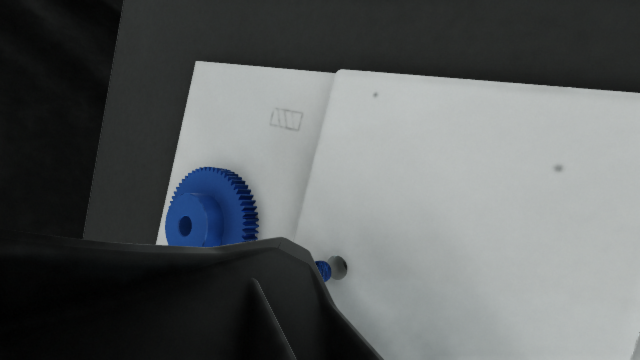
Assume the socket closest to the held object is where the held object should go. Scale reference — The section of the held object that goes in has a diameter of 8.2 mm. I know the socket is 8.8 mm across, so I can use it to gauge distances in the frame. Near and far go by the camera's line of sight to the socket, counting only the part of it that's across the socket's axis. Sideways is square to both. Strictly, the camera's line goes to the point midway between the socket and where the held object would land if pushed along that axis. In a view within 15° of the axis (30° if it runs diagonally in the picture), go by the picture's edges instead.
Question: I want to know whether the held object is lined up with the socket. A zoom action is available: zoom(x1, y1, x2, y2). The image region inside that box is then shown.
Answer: zoom(290, 210, 390, 310)
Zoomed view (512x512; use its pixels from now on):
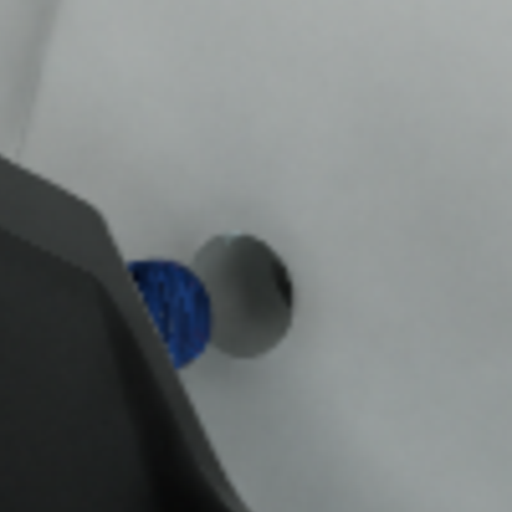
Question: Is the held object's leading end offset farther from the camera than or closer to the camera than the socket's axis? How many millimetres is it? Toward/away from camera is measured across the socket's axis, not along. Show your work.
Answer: Leading end at (163, 314), socket at (237, 295)
Gap along the axis ≈ 5.0 mm
Pushed straight in, it lands at (197, 303)
Its miss has a component of 40.7 px farther from the camera
Scale that way ≈ 11.36 px/mm
Offset = 40.7 / 11.36 = 3.6 mm
Answer: 3.6 mm farther
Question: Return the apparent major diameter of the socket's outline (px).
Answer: 125
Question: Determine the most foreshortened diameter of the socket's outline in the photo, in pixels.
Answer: 102
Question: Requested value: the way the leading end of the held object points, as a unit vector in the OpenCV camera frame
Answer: [0.47, 0.14, 0.87]
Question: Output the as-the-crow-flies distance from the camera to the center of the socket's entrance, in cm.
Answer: 12.8 cm
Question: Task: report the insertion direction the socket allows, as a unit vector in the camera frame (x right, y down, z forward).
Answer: [0.53, 0.07, 0.85]
